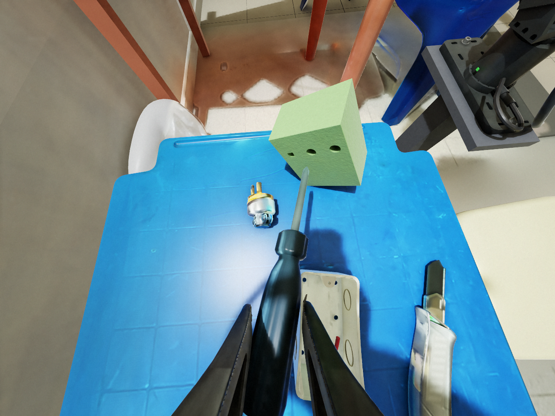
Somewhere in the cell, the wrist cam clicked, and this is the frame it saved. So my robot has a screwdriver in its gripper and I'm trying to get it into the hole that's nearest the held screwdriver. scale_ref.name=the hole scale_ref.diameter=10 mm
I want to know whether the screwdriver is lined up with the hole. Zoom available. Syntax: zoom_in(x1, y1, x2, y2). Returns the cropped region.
zoom_in(250, 120, 350, 220)
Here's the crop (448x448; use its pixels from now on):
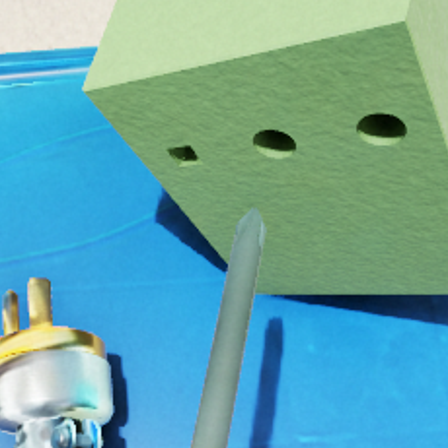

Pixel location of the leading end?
[254, 210]

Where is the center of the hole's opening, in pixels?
[274, 144]

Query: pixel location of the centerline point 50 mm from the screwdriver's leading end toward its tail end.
[215, 414]

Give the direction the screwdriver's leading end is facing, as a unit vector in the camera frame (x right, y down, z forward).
[0.23, -0.84, 0.49]

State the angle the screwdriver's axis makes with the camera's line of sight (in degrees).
45°

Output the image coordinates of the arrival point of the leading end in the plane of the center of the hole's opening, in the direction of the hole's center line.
[280, 124]

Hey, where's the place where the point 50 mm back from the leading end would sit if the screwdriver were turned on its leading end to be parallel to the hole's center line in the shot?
[188, 432]

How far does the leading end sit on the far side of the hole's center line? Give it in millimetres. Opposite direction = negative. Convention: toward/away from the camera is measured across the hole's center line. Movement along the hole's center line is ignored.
-7.2

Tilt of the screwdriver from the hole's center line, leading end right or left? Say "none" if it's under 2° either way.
left

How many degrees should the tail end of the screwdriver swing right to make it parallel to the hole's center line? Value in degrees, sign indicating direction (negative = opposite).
-4

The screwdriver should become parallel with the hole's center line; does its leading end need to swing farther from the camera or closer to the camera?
closer

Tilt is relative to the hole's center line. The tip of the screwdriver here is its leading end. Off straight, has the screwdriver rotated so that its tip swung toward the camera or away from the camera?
Away from the camera
